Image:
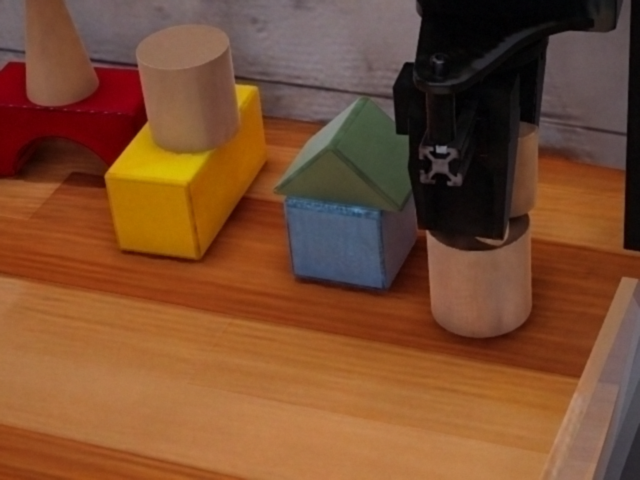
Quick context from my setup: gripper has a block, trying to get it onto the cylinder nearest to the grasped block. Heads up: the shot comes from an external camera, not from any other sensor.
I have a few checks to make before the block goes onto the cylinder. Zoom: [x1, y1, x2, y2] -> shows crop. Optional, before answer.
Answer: [350, 150, 530, 330]
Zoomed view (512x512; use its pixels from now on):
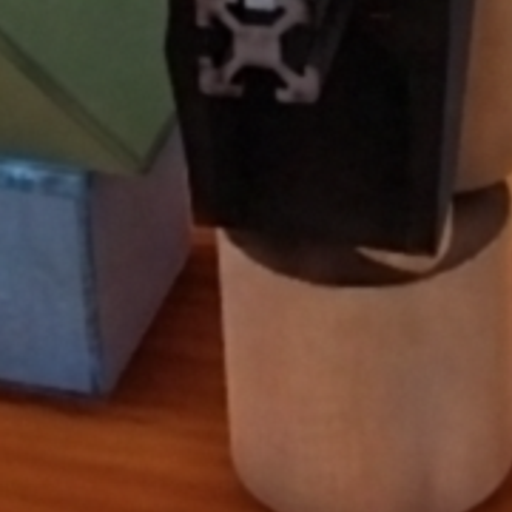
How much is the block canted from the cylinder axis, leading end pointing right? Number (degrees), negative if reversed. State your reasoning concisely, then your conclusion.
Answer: Leading end at (370, 180)
10 mm back along its center line: (369, 94)
If it were straight, that would be at (367, 94)
The difference has a component of 2.5 px right
At about 10.5 px/mm, that's 2.5 / 10.5 = 0.2 mm
Its top leans asin(0.2 / 10) = 1° that way, so its leading end points left
Answer: -1
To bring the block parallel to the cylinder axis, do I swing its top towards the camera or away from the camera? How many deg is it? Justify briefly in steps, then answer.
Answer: If it were straight, the block would be seen about 56° from end-on
It's seen about 56° from end-on
Its top leans 56 - 56 = 0°
Answer: 0°
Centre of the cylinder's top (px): (363, 200)
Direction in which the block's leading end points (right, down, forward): [0.07, 0.82, 0.57]
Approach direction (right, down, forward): [0.09, 0.82, 0.57]
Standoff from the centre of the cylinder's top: 2.5 mm
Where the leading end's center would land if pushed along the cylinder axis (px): (371, 201)
